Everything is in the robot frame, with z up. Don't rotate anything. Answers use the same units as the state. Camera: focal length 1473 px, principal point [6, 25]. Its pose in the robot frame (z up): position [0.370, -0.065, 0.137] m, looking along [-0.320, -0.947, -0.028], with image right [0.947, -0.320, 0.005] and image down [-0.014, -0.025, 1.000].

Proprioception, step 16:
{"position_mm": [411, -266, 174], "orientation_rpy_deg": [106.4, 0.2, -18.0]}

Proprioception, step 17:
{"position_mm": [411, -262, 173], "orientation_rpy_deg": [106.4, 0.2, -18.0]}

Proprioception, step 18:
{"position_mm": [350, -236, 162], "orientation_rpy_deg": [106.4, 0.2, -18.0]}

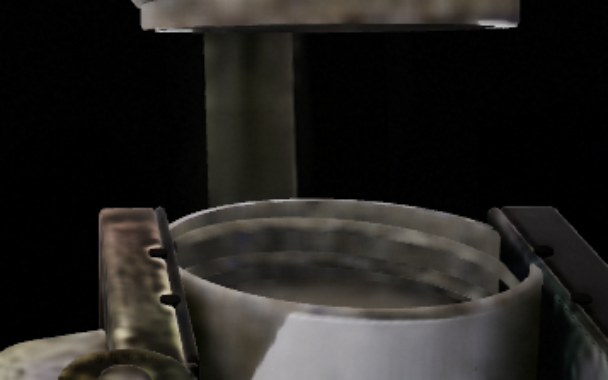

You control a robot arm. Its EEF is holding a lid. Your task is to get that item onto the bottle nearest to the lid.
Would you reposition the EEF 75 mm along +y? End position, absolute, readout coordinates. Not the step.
[350, -161, 162]
